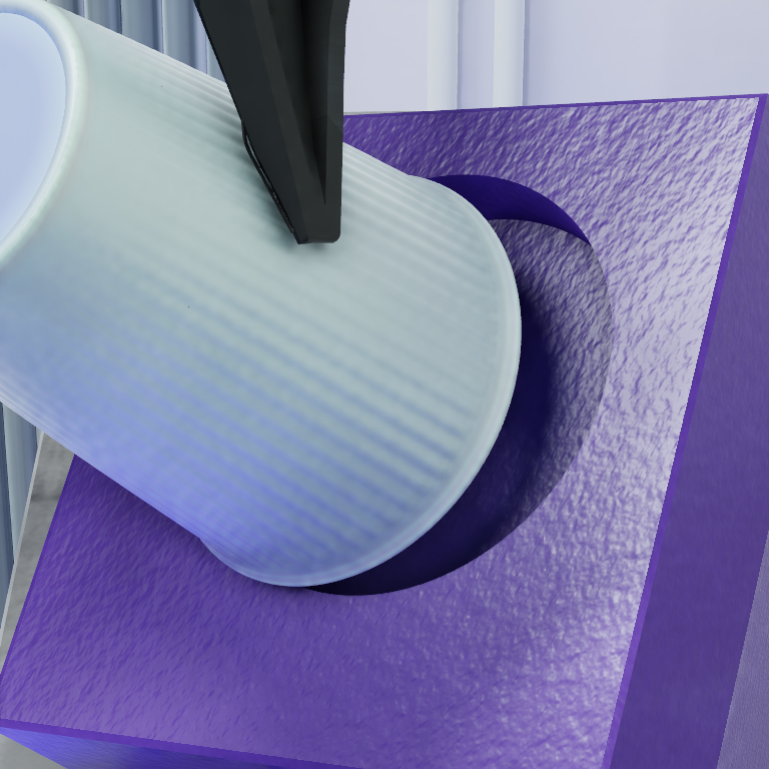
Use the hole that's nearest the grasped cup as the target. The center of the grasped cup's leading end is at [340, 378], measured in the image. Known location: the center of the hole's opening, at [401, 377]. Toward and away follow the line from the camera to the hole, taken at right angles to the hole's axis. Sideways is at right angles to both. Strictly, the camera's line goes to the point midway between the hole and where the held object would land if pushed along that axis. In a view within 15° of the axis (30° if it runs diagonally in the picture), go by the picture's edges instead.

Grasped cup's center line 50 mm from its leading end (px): [174, 279]
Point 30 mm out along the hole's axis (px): [322, 305]
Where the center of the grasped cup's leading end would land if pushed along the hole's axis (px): [356, 391]
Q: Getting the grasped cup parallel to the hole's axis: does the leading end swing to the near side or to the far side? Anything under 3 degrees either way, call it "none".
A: none
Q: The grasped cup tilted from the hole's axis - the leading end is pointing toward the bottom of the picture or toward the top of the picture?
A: Up
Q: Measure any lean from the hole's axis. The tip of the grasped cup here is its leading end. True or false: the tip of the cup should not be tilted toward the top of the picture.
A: True
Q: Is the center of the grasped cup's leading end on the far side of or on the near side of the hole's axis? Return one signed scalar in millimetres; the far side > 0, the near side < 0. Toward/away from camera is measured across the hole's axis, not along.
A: 6.2
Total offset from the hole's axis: 10.1 mm
